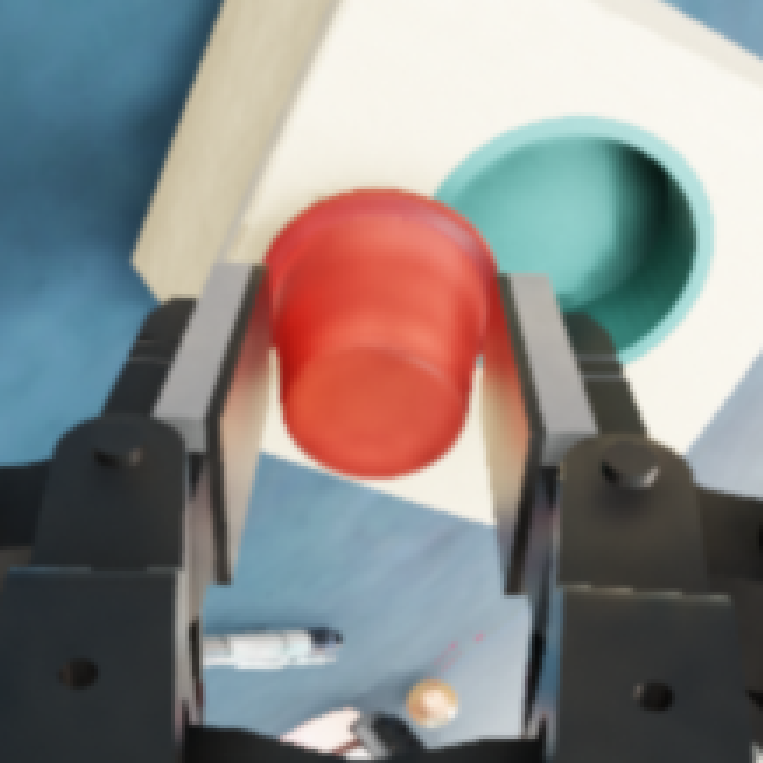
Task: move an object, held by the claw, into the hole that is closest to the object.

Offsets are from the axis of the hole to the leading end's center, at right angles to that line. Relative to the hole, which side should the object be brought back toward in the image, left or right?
Right
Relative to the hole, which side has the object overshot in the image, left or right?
Left
